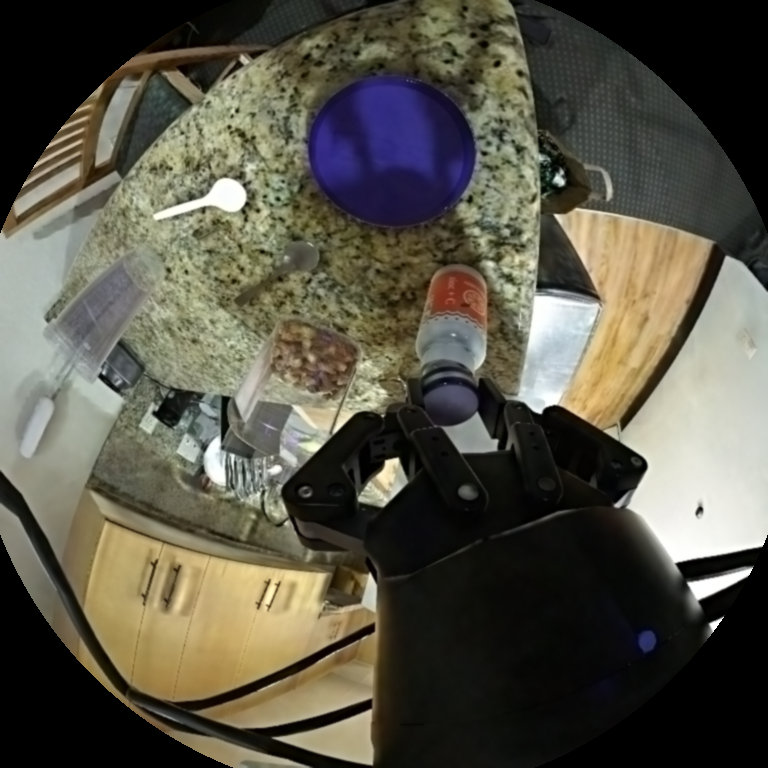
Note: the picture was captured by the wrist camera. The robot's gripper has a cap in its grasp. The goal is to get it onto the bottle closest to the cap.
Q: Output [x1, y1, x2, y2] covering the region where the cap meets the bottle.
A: [380, 320, 490, 430]
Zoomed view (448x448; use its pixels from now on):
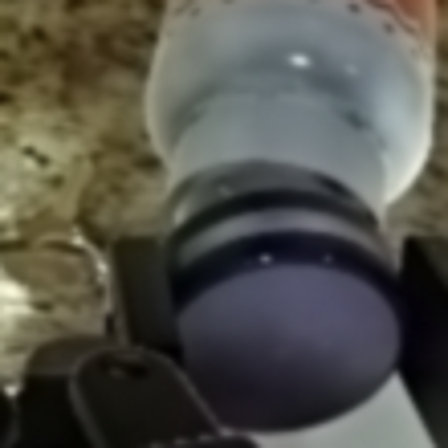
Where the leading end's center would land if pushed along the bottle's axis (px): x=276, y=243
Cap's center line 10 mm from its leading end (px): x=277, y=331
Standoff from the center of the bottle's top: 8.5 mm
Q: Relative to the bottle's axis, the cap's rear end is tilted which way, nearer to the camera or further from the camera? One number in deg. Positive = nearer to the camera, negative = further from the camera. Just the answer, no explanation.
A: 13
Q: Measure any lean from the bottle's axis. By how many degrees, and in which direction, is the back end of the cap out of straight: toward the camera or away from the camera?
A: 13°, toward the camera
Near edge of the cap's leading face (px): x=278, y=186
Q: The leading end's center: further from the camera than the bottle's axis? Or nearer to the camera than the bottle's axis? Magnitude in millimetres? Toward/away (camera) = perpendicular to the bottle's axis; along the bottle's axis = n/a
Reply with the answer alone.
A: 2.0 mm further
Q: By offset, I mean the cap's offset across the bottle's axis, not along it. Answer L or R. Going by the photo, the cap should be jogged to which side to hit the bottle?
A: L
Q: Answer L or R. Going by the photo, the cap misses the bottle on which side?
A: R
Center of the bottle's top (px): x=271, y=234
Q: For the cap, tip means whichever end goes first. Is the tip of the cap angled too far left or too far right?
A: Too far left
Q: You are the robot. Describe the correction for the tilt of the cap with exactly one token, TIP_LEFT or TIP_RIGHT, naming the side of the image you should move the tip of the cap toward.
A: TIP_RIGHT
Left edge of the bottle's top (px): x=160, y=217
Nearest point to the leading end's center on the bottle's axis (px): x=264, y=277
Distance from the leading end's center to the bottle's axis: 2.3 mm
